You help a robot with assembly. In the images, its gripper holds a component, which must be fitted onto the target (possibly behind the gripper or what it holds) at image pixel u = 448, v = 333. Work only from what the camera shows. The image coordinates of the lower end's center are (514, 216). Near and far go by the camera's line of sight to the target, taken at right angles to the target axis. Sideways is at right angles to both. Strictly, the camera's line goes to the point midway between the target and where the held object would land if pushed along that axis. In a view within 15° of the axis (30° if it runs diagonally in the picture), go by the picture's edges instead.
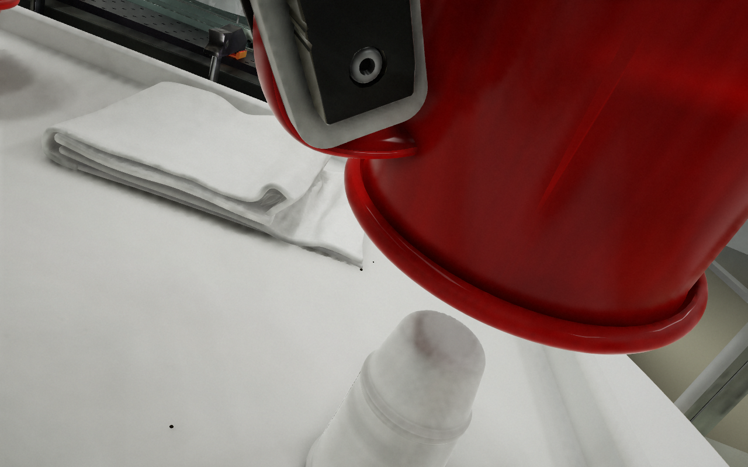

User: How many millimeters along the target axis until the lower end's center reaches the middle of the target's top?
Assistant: 40.9 mm
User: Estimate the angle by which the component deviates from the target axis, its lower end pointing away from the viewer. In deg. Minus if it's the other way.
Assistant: +12
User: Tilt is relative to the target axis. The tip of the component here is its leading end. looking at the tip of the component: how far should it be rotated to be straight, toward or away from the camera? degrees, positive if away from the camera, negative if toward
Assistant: -12°
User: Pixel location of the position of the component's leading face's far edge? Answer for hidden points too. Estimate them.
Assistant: (544, 159)
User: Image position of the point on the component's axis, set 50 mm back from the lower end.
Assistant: (612, 16)
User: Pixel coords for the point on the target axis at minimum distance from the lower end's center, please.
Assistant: (514, 217)
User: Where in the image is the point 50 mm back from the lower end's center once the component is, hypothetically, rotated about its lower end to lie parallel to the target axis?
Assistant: (624, 21)
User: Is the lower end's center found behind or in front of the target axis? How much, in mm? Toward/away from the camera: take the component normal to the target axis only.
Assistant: Behind, 0.3 mm
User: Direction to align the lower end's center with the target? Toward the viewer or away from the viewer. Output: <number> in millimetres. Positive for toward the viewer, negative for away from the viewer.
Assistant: +0.3
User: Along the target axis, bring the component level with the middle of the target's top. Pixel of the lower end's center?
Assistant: (448, 332)
